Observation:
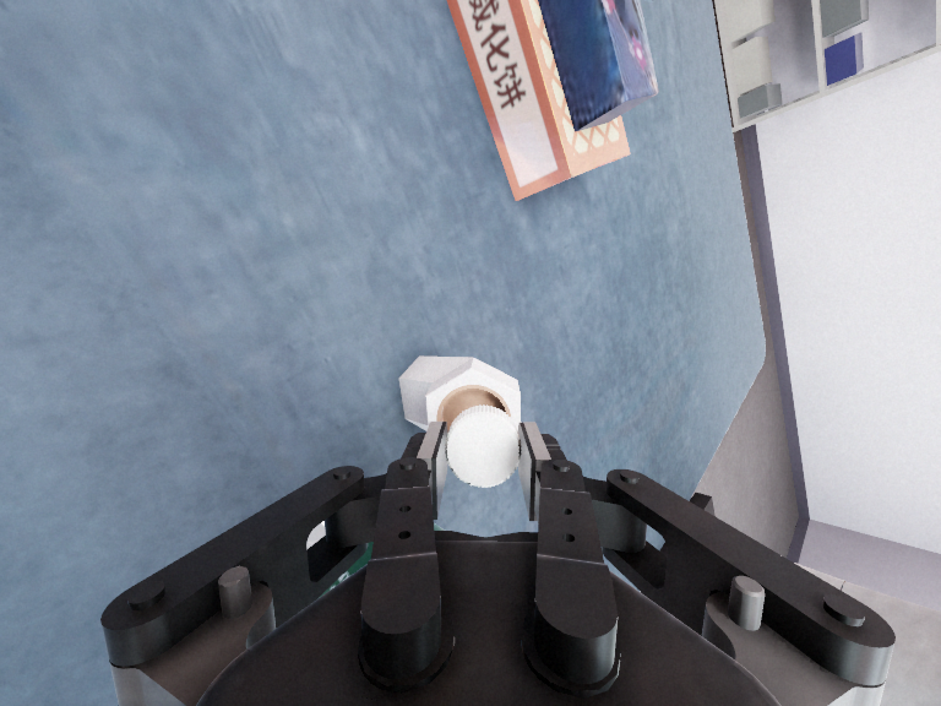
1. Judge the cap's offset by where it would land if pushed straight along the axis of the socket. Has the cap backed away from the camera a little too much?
No
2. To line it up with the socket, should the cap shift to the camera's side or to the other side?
the other side
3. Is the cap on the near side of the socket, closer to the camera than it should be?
Yes
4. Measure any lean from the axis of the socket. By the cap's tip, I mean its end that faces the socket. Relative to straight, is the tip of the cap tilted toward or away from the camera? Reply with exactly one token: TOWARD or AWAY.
AWAY
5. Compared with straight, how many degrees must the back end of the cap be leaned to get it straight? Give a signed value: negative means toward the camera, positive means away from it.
+10°
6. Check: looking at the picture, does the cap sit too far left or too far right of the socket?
Too far right
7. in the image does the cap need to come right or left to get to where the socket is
left
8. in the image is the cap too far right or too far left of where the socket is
too far right
